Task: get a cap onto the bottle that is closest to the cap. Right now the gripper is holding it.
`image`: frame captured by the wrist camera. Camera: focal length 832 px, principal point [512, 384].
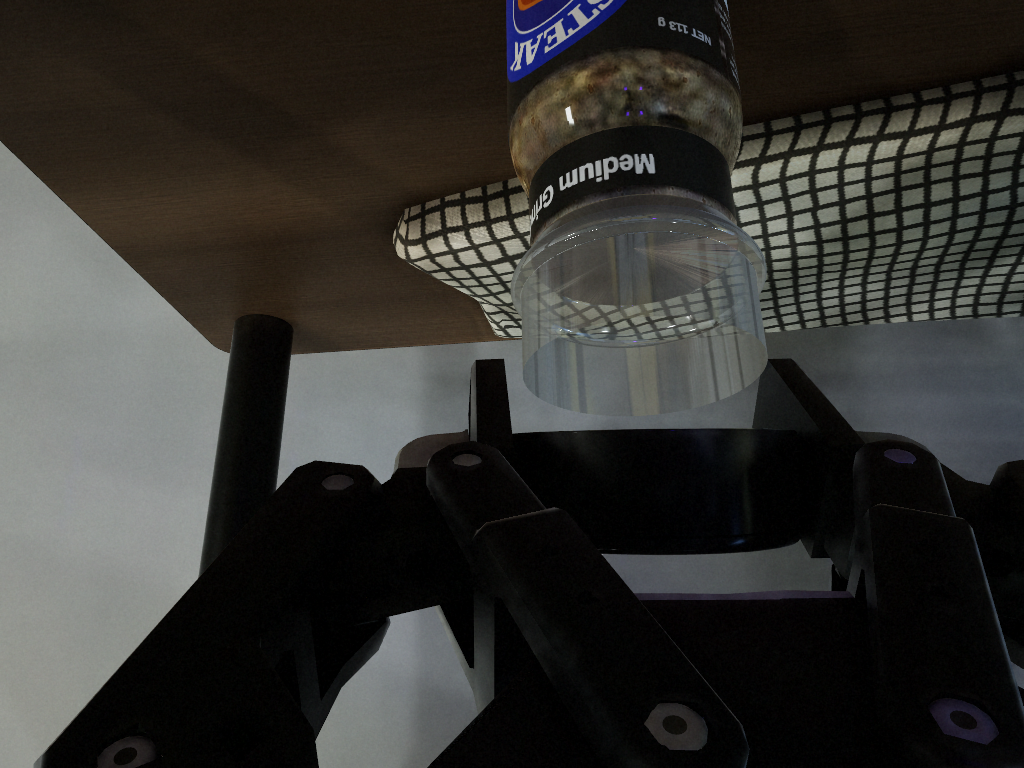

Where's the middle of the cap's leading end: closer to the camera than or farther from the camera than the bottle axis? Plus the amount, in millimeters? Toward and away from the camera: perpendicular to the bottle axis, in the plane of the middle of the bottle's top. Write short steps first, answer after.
Leading end at [647, 433], bottle at [636, 296]
Gap along the axis ≈ 32.3 mm
Pushed straight on, it lands at [634, 279]
Its miss has a component of 16.6 px closer to the camera
Scale that way ≈ 2.44 px/mm
Offset = 16.6 / 2.44 = 6.8 mm
So: Closer, 6.8 mm

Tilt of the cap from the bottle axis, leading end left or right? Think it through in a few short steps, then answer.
Leading end at [647, 433]
10 mm back along its center line: [648, 488]
If it were straight, that would be at [651, 485]
The difference has a component of 3.1 px left
At about 5.61 px/mm, that's 3.1 / 5.61 = 0.6 mm
Its tail end leans asin(0.6 / 10) = 3° that way, so its leading end points right
So: Right

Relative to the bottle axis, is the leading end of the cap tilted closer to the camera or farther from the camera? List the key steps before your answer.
If it were straight, the cap would be seen about 71° from end-on
It's seen about 89° from end-on
Its tail end leans 89 - 71 = 18° farther from the camera, so its leading end points closer to the camera
So: Closer

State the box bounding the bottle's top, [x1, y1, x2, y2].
[510, 224, 766, 351]

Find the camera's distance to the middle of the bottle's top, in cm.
17.4 cm

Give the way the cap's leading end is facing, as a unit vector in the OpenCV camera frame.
[-0.01, -1.00, 0.09]

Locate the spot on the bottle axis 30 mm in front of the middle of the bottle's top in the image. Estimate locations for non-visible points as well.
[647, 433]
